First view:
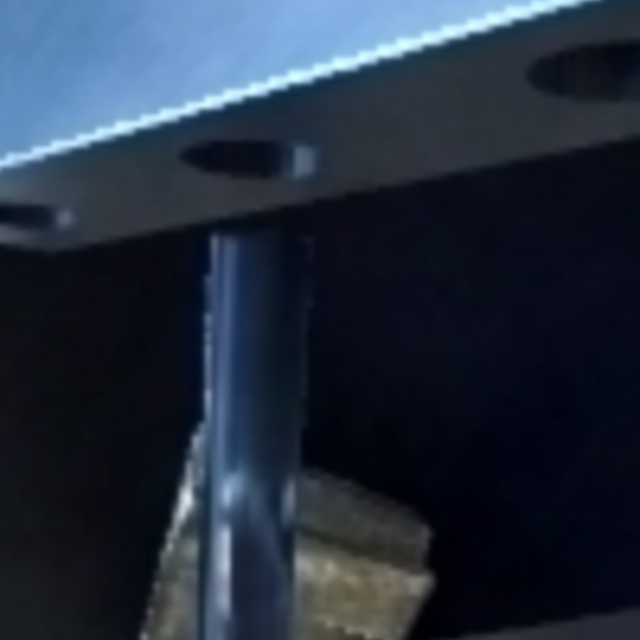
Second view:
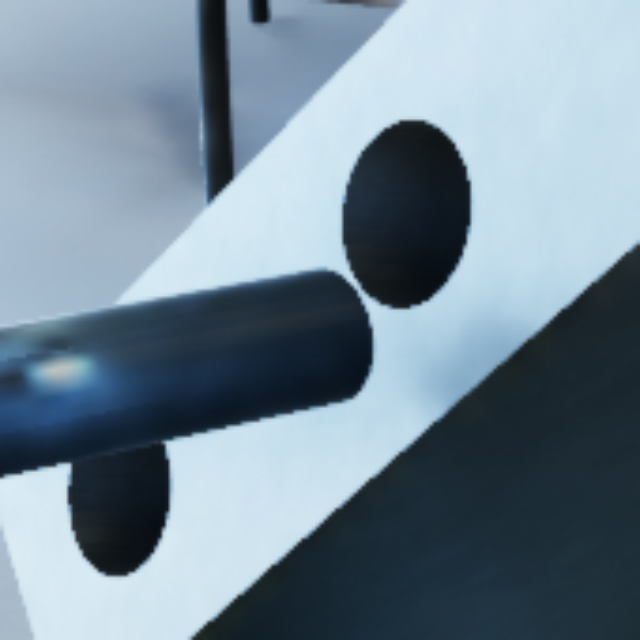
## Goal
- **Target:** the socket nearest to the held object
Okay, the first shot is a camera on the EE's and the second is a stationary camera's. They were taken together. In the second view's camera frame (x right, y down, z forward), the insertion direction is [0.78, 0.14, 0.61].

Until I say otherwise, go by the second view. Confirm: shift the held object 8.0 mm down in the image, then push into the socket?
Not yet. That move goes the wrong way. Tilt the held object's rear end 13° up in the image and 3° towards the camera, pivoting on its leading end. Shift the held object 8.0 mm up in the image. Then slide it straight in.
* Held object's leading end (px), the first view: (261, 234)
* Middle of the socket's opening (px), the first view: (255, 160)
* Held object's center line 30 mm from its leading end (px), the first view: (245, 579)
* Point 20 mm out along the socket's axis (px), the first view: (245, 412)
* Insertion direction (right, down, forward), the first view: [0.04, -0.99, 0.09]
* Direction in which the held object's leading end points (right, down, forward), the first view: [0.05, -0.99, -0.14]
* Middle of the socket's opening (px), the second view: (404, 213)
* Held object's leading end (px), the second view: (334, 334)
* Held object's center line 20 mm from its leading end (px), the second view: (63, 389)
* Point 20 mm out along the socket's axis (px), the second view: (155, 180)
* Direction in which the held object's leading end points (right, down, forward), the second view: [0.81, -0.09, 0.58]
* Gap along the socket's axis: 4.4 mm
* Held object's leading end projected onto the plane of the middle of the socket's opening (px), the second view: (385, 339)
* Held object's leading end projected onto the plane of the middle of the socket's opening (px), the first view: (263, 184)
